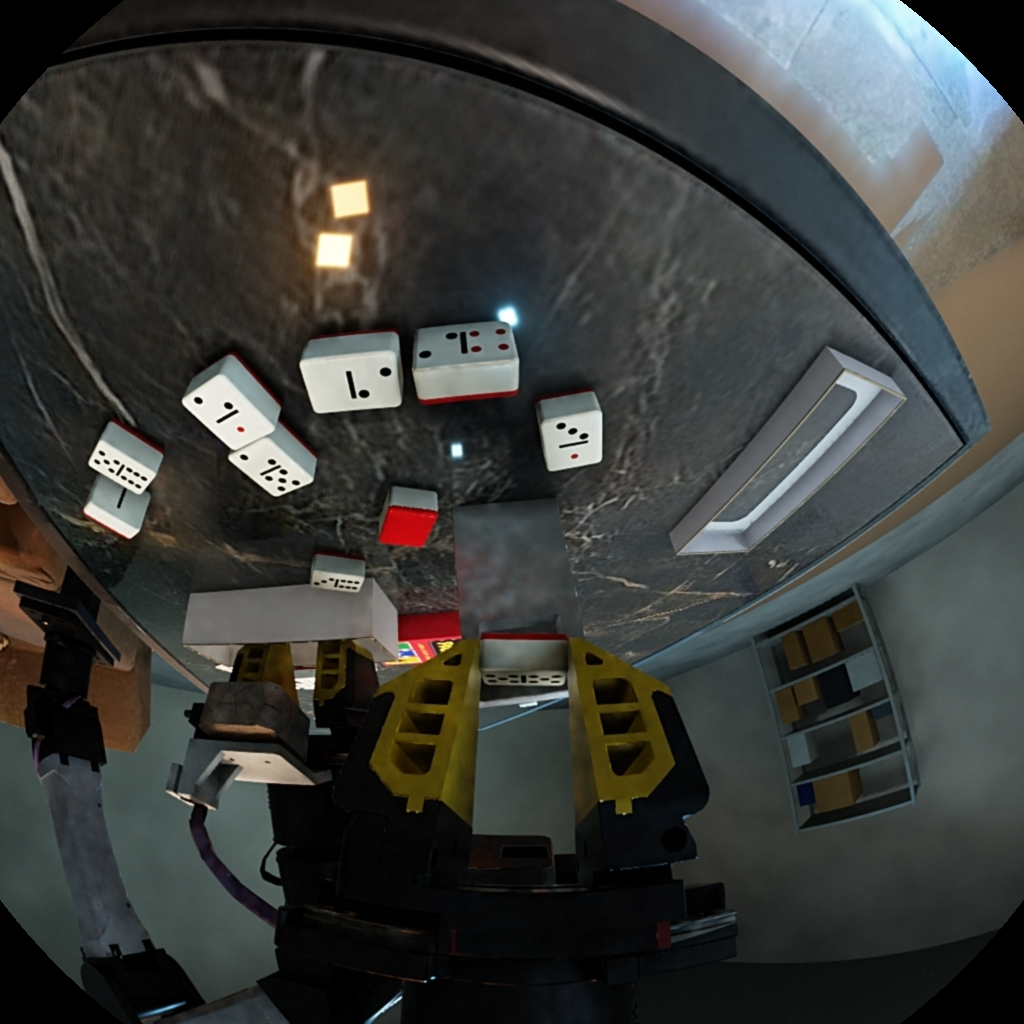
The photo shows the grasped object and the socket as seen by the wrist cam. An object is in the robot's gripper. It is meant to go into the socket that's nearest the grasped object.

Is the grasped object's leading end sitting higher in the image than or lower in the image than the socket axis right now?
Lower
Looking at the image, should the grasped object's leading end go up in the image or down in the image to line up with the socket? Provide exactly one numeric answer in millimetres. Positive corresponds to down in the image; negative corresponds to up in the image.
-14.8
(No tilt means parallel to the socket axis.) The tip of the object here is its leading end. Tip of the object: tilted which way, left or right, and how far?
4° to the right
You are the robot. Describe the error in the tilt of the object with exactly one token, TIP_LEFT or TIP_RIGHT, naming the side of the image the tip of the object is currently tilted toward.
TIP_RIGHT
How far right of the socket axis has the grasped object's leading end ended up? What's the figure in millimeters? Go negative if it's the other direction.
0.2
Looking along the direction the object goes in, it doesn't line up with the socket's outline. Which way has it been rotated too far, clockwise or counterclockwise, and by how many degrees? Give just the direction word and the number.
clockwise 9
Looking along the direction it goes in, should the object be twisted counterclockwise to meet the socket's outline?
Yes.
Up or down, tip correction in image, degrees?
Up 2°
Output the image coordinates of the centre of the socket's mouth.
(522, 638)
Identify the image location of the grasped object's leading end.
(524, 668)
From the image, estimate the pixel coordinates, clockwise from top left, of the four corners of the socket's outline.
(478, 622), (559, 613), (567, 654), (482, 664)
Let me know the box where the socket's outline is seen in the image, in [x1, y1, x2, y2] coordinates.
[478, 613, 567, 664]
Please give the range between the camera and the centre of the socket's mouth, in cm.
17.9 cm
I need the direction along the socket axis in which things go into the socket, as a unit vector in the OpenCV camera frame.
[-0.03, 0.55, 0.84]
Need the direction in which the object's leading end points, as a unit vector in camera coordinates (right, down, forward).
[0.04, 0.58, 0.82]
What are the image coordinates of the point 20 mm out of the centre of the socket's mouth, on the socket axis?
(525, 622)
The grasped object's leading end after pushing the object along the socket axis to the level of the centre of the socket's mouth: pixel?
(522, 674)
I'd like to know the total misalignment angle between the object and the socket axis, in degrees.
5°
